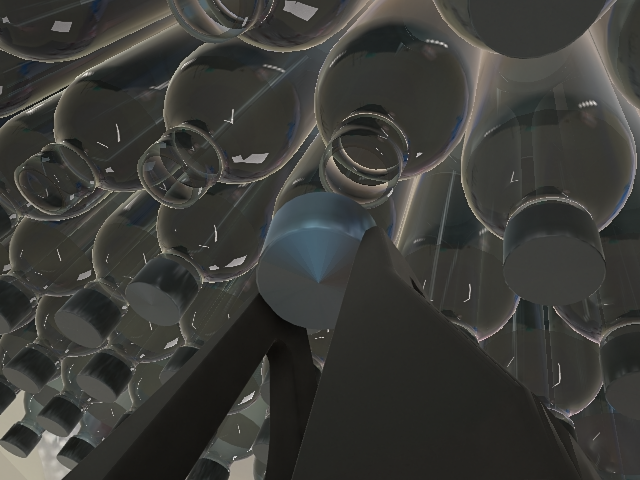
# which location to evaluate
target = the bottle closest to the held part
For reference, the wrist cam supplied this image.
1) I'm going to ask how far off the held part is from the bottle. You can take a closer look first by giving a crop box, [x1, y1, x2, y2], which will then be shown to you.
[210, 90, 460, 340]
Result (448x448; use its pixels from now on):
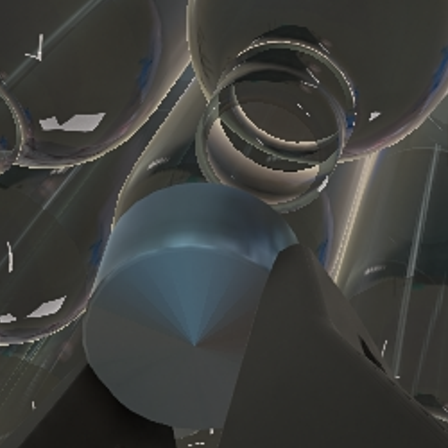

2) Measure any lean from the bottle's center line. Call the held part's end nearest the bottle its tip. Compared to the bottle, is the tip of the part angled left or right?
Left.

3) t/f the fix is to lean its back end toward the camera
false

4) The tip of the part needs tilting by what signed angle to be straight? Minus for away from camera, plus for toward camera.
+12.2°

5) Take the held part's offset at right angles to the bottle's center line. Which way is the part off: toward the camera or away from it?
Toward the camera, 2.3 mm.

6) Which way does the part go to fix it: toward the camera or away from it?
Away from the camera, 2.3 mm.
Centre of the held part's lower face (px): (203,273)
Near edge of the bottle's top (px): (289,97)
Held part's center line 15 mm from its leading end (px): (195,336)
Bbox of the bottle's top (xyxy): [194, 90, 333, 214]
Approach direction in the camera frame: [0.30, -0.60, 0.74]
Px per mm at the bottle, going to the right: 5.8
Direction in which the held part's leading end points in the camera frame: [0.07, -0.51, 0.85]
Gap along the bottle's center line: 3.63 cm
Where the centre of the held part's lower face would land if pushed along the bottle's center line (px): (265,144)
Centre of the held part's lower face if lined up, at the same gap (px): (199,285)
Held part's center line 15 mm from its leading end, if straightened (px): (168,346)
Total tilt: 15.5°
